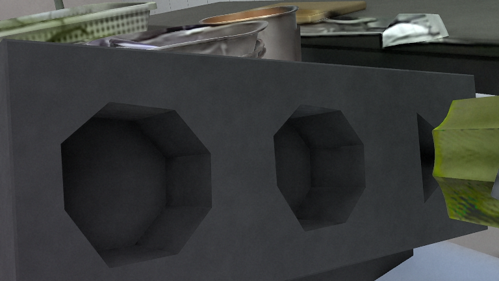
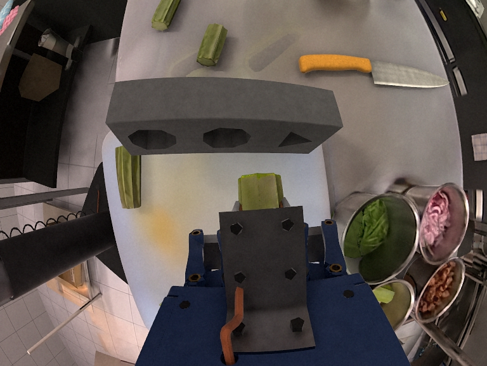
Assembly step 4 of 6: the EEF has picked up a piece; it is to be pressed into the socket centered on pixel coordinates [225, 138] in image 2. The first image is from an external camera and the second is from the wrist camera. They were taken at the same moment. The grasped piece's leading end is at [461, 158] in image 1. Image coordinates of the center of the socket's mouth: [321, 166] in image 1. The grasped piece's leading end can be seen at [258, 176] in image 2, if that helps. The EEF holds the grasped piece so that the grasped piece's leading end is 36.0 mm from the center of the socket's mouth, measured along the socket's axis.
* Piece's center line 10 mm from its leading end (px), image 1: [491, 159]
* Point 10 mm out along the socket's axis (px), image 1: [343, 165]
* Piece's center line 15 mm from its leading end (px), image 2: [259, 193]
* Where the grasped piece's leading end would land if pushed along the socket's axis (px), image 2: [254, 139]
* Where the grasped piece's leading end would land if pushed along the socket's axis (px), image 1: [373, 163]
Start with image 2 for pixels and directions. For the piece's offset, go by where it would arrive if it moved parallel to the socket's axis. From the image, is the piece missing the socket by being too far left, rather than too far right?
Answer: No
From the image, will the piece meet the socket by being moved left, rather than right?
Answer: Yes
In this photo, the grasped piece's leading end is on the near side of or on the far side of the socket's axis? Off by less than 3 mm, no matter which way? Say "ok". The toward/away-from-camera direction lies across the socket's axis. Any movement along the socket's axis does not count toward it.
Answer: Far side
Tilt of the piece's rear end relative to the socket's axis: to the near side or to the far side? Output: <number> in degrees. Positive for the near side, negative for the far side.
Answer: -5
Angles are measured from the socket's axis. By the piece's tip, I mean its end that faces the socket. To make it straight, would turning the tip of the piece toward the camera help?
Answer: No
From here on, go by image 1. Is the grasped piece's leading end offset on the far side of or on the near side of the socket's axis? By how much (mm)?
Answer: 27.3 mm to the far side
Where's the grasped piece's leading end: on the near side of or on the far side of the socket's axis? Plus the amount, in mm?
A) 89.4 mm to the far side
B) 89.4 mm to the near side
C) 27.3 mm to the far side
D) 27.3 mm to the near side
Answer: C
